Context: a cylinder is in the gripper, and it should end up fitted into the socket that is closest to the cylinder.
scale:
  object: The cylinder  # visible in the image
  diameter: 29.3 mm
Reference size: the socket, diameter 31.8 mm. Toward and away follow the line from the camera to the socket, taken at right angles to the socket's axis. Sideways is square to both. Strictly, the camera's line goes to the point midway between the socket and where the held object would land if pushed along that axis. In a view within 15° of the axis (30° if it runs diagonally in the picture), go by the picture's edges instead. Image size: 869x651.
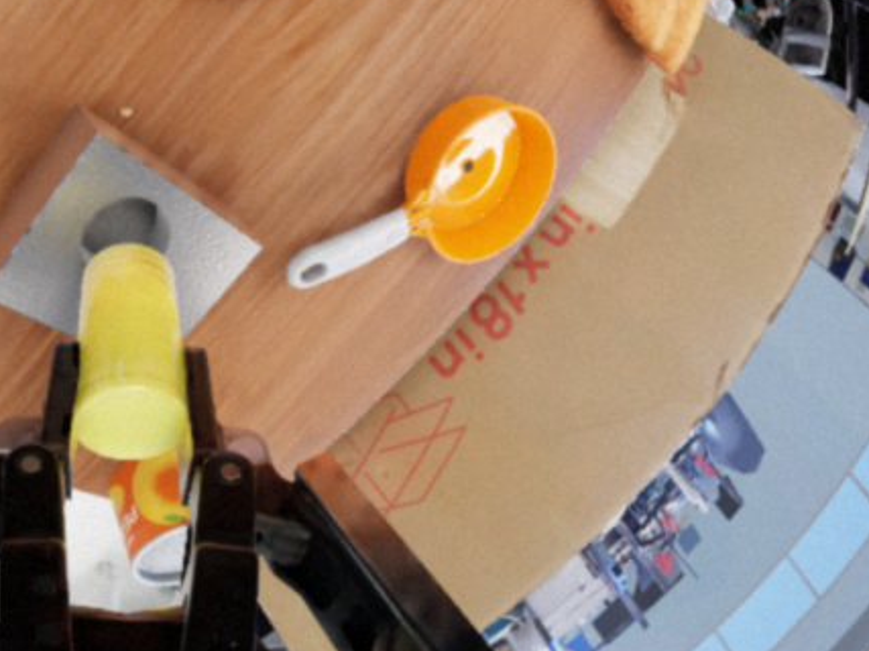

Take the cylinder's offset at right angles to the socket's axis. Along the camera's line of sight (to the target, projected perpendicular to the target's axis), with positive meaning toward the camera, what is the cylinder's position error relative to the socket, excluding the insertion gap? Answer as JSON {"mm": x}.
{"mm": -3.5}
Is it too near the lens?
No
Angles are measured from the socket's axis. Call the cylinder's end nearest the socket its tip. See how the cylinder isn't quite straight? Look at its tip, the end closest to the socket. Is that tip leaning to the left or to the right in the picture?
Right
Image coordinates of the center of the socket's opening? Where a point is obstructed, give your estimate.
(126, 239)
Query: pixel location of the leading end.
(128, 280)
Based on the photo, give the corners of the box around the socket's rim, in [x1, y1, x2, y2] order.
[81, 197, 170, 278]
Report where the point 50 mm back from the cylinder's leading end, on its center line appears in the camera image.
(129, 397)
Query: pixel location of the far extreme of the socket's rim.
(143, 272)
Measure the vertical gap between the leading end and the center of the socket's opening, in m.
0.0168 m
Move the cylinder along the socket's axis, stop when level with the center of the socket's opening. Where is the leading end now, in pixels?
(115, 254)
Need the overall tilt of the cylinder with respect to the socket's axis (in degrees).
15°
